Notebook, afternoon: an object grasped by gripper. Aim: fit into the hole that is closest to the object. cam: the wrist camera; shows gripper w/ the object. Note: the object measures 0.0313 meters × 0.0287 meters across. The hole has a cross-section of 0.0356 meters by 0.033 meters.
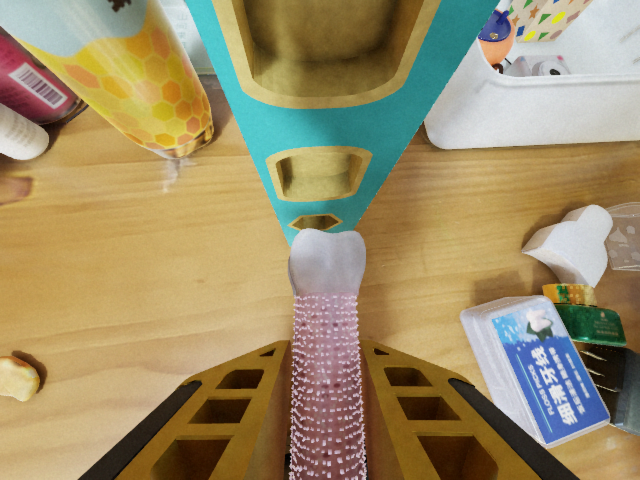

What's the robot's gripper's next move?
Tilt the object's back end 5 degrees to the right, pivoting on its leading end. Turn it 8 degrees anticlockwise, as seen from its back end. Move the object 6 mm nearer to the camera. Then guide it straight in.

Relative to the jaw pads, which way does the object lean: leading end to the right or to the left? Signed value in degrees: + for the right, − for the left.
0

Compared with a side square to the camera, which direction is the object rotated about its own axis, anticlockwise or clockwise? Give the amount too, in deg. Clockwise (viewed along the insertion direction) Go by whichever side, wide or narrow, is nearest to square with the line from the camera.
Clockwise, 12 degrees
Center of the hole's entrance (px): (318,179)
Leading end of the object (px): (323,239)
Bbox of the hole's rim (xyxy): [276, 152, 361, 198]
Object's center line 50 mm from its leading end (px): (324,371)
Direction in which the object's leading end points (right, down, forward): [-0.01, -0.96, 0.27]
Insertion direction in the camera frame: [-0.09, -0.96, 0.25]
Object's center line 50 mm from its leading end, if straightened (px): (335,370)
